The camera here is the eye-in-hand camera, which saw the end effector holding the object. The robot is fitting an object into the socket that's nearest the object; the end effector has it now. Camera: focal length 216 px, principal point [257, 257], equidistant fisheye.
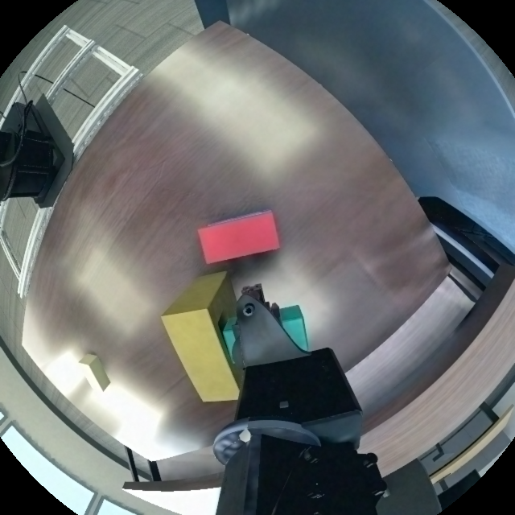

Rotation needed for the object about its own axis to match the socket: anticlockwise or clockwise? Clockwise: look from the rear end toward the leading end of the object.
anticlockwise
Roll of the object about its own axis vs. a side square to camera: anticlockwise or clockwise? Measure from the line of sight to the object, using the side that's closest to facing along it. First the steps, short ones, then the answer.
Across its leading end, its midline runs from [225, 323] to [234, 355]
Square to the camera, that would run from [227, 322] to [233, 357]
So it's rolled about 26° anticlockwise
So: anticlockwise
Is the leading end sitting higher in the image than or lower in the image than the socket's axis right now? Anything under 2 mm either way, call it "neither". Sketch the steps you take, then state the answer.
Leading end at [230, 340], socket at [227, 331]
Gap along the axis ≈ 1.0 mm
Pushed straight in, it lands at [229, 340]
Its miss has a component of 8.9 px toward the bottom of the picture
Scale that way ≈ 1.21 px/mm
Offset = 8.9 / 1.21 = 7.4 mm
So: lower
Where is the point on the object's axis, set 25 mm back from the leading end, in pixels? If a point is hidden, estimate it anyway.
[260, 335]
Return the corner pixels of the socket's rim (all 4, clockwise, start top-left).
[224, 305], [235, 337], [230, 359], [217, 323]
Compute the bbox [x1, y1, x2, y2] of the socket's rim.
[217, 305, 235, 359]
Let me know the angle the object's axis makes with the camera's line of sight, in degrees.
74
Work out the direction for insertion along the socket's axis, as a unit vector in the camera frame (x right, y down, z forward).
[-0.97, 0.23, 0.07]
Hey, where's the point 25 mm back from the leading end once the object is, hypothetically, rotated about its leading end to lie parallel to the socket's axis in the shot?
[260, 334]
